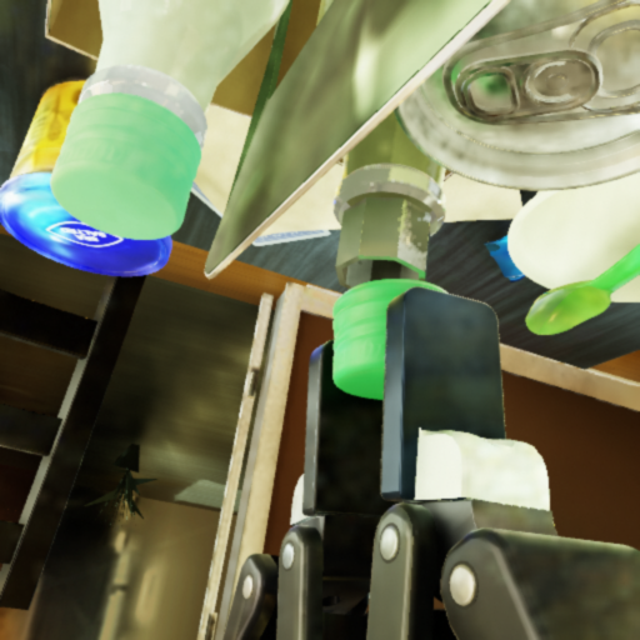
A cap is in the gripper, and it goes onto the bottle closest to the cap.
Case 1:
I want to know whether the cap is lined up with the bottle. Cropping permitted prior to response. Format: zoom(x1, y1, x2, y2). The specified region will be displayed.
zoom(280, 140, 500, 360)
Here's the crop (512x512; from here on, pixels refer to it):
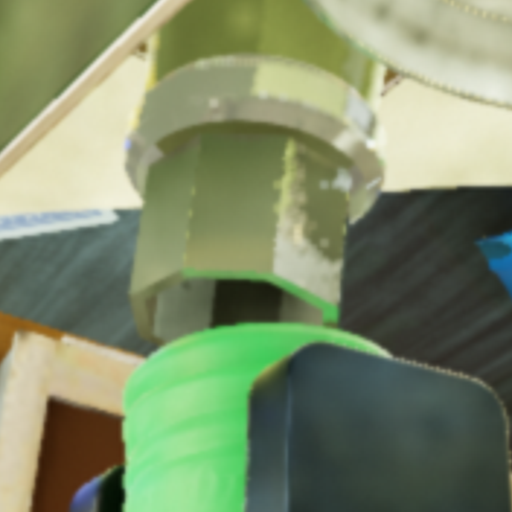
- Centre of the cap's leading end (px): [266, 376]
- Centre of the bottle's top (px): [234, 322]
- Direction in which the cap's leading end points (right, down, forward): [0.03, -0.93, 0.37]
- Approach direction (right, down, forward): [0.14, -0.91, 0.40]
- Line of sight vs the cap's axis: 66.7°
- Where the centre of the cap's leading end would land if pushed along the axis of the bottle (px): [273, 312]
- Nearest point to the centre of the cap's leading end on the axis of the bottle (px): [227, 385]

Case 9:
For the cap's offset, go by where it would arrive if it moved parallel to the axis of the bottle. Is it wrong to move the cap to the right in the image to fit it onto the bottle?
Yes

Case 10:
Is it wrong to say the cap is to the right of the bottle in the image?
No

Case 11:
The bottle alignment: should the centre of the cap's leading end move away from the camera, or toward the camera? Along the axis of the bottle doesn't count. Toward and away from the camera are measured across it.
Away

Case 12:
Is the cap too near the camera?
Yes

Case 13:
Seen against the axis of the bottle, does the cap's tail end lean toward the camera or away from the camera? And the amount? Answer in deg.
Away, 2.5°

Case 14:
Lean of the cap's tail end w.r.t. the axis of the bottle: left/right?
Right

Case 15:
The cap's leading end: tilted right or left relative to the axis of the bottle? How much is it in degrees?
Left, 6.5°
